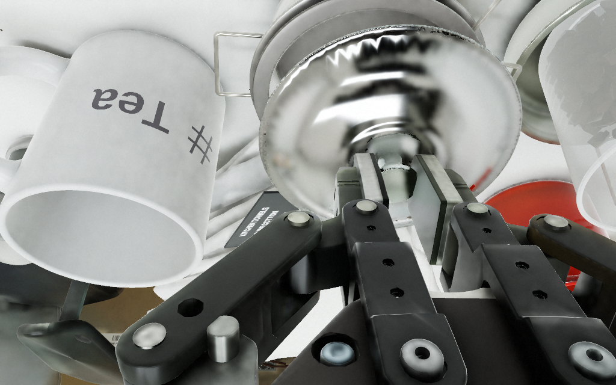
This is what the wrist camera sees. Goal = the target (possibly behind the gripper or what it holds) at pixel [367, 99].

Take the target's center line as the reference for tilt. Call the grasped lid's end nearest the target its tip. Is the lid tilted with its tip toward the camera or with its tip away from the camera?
It's tilted 7° with its tip away from the camera.

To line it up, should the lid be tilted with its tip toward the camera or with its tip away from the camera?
Tilt it 7° with its tip toward the camera.

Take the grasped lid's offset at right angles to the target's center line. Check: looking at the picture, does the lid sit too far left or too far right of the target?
Too far right

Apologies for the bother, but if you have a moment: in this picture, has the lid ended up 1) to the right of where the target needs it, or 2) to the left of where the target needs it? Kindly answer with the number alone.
1

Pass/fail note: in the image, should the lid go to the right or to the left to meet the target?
To the left

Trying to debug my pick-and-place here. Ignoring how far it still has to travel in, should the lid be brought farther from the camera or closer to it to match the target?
Farther
